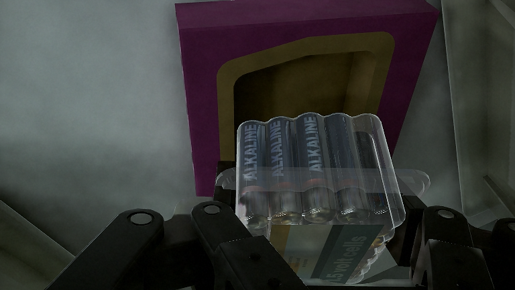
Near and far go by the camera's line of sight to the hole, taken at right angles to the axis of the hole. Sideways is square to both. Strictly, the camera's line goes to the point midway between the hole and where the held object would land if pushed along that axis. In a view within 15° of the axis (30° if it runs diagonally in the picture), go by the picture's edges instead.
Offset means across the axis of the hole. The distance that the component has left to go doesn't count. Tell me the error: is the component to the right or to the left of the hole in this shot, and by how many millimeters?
To the left, 6.3 millimeters
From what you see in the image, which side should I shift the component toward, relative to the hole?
The right
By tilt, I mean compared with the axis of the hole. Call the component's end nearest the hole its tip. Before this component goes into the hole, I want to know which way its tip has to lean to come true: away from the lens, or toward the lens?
Away from the lens
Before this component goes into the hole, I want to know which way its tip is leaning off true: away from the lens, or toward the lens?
Toward the lens
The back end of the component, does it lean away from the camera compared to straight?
Yes
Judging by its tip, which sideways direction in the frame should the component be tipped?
Left
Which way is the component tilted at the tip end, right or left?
Right
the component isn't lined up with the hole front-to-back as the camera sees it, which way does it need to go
forward, toward the camera
